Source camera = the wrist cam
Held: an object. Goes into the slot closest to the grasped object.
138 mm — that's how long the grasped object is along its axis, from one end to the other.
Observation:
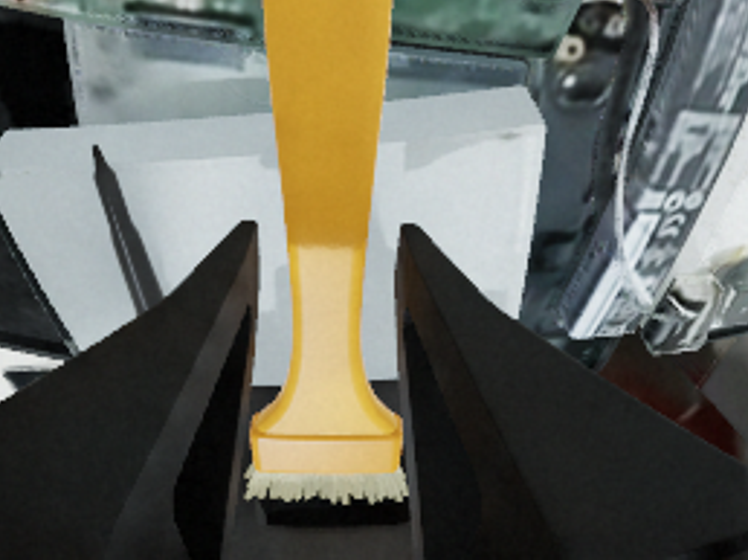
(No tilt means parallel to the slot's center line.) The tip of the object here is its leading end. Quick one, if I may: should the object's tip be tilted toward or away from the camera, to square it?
Away
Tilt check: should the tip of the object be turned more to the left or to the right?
right
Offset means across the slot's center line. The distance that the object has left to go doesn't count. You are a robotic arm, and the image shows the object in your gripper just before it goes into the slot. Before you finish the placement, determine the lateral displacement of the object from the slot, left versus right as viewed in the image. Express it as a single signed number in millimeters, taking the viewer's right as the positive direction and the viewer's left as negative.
-1.9 mm
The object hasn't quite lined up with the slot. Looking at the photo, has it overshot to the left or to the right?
It has overshot to the left.
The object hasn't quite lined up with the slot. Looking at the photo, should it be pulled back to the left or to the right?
It should be pulled back to the right.
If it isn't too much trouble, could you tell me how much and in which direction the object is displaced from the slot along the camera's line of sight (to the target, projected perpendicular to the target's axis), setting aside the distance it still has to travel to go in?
2.0 mm away from the camera
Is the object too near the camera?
No
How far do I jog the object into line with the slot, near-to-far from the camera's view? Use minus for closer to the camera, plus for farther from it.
-2.0 mm
